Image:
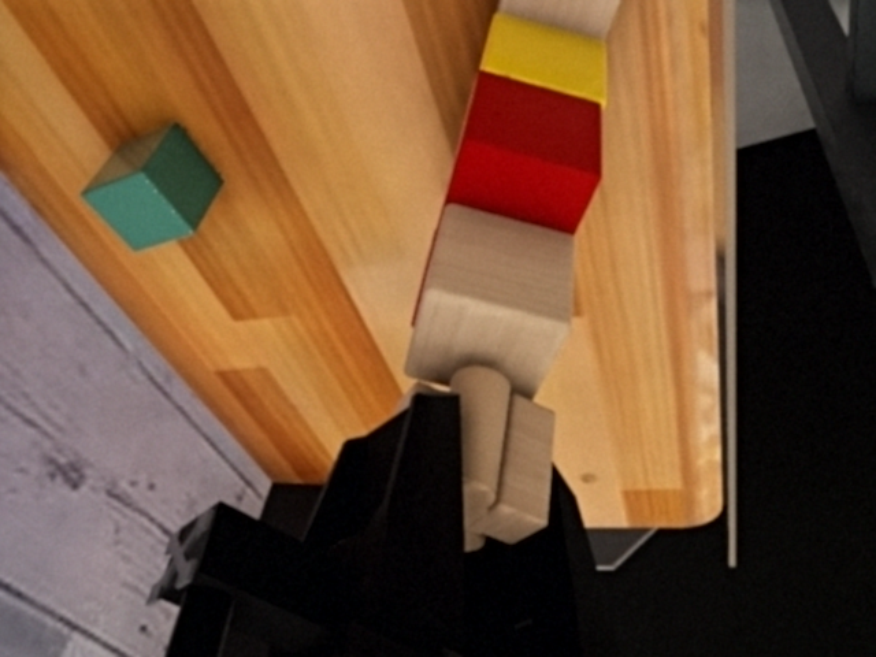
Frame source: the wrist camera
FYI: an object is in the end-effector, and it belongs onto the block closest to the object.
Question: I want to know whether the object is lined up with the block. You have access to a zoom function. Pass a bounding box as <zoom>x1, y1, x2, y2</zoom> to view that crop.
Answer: <zoom>320, 260, 620, 560</zoom>
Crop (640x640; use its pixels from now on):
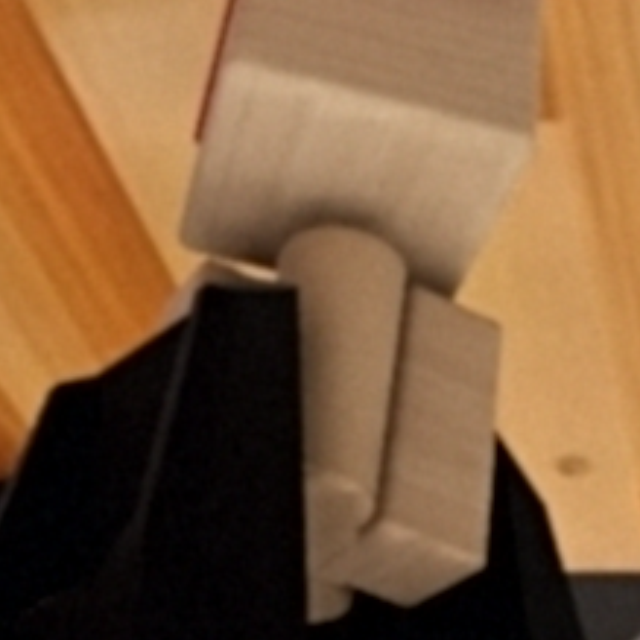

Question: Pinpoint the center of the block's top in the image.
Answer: (344, 205)

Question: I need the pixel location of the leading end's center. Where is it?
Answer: (332, 311)

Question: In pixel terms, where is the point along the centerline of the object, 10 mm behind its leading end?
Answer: (317, 396)

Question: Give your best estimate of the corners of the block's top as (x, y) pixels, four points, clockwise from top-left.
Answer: (223, 69), (540, 148), (446, 322), (173, 256)

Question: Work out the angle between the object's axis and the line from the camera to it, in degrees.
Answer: 56

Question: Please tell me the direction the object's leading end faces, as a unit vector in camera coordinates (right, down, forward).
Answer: [0.17, -0.75, 0.63]

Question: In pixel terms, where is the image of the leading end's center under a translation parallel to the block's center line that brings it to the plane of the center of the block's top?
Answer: (335, 286)

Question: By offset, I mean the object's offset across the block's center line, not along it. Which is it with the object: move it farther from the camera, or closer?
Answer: Move it closer to the camera, 13 mm.

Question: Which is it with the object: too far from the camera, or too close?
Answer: Too far from the camera, 13 mm.
